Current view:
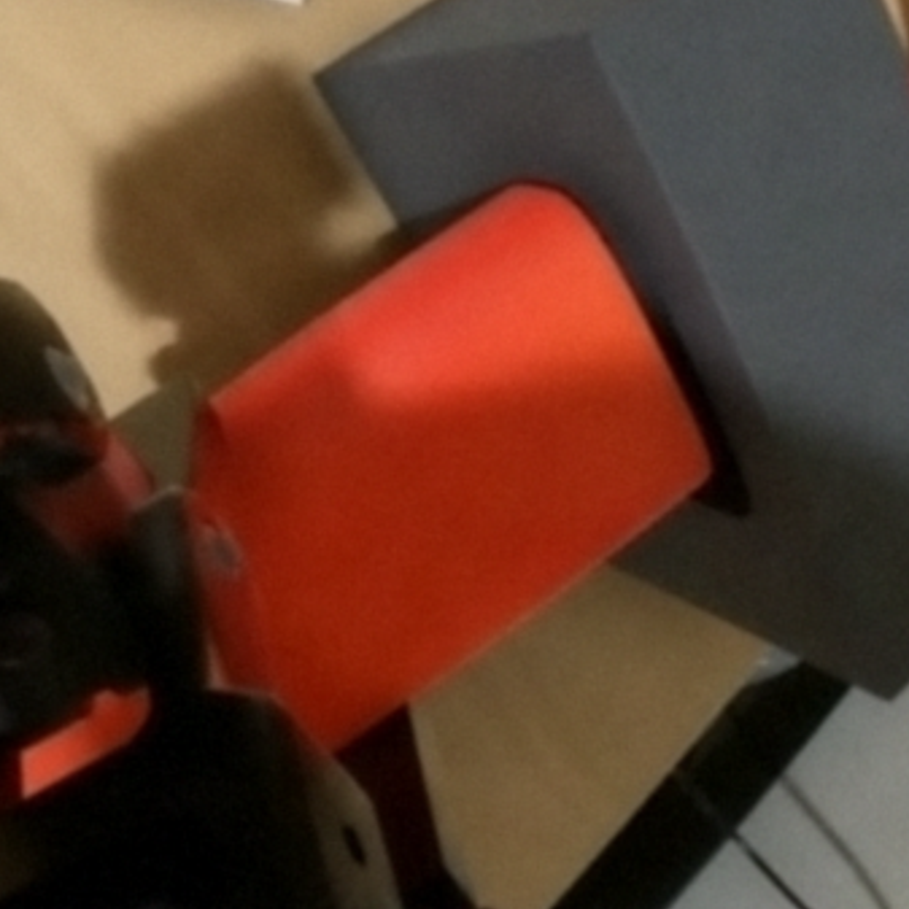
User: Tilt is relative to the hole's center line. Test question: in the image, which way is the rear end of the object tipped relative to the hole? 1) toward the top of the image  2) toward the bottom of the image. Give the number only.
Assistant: 1

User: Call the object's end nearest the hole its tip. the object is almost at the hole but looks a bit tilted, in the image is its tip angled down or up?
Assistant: its tip is angled down.

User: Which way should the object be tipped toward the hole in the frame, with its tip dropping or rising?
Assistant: rising

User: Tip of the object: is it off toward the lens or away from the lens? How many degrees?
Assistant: Toward the lens, 3.5°

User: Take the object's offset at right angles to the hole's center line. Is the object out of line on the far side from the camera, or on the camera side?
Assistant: On the camera side, 5.7 mm.

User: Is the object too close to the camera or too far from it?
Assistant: Too close

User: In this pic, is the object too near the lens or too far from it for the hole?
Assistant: Too near

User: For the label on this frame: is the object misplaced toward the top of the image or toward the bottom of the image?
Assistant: Top
